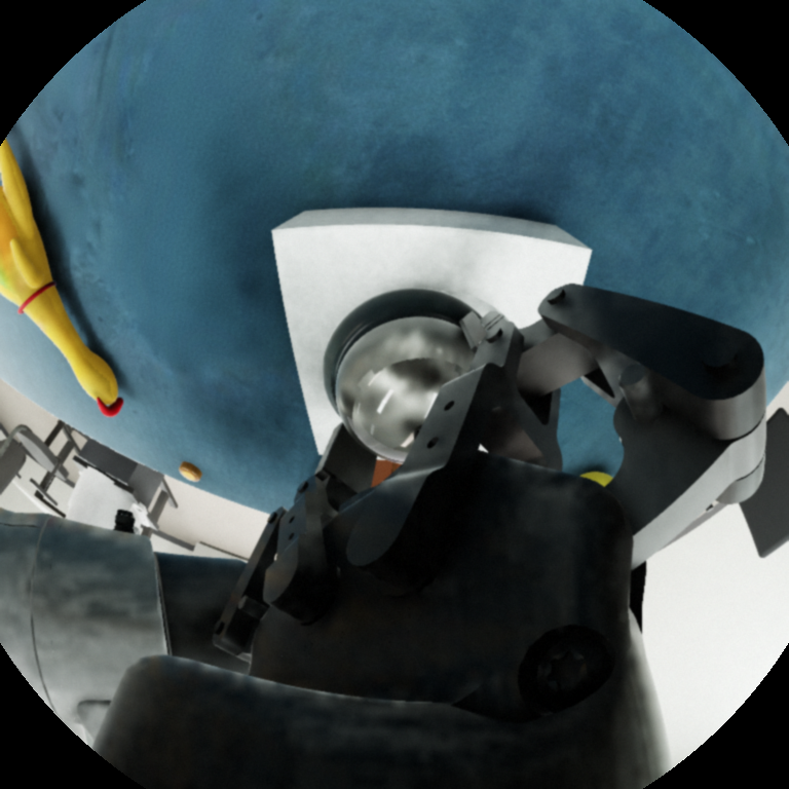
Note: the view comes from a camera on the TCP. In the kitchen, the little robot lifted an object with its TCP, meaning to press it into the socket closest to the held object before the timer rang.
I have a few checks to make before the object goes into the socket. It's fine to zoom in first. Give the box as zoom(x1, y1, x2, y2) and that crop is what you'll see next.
zoom(250, 180, 700, 630)
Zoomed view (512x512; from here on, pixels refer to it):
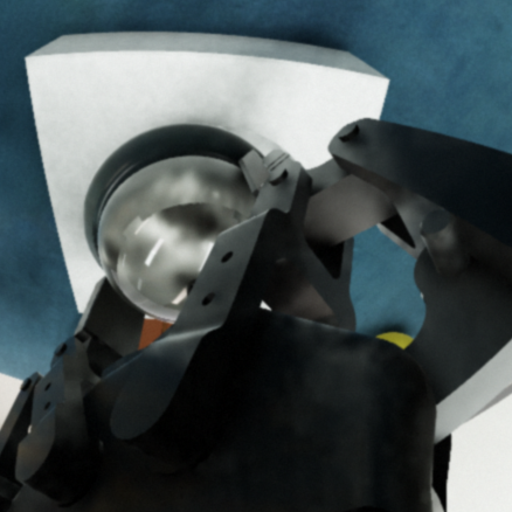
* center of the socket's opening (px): (215, 217)
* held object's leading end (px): (185, 221)
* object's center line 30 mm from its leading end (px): (193, 266)
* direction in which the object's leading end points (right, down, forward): [-0.04, -0.56, 0.83]
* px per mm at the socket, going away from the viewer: 1.9
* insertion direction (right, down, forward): [0.08, -0.67, 0.74]
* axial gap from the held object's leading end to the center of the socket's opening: 8 mm
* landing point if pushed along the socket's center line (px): (185, 209)

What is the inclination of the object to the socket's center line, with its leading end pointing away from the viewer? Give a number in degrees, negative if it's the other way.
+8

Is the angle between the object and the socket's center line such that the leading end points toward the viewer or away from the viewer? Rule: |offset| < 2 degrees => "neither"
away

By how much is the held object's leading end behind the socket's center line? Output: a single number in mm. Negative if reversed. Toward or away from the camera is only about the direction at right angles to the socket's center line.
-4

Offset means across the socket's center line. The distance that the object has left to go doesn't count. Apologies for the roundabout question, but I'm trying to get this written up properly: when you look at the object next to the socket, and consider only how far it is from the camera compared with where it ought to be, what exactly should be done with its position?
Move it farther from the camera

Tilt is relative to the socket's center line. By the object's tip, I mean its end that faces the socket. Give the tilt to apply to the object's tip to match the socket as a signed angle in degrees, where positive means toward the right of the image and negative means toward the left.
+7°
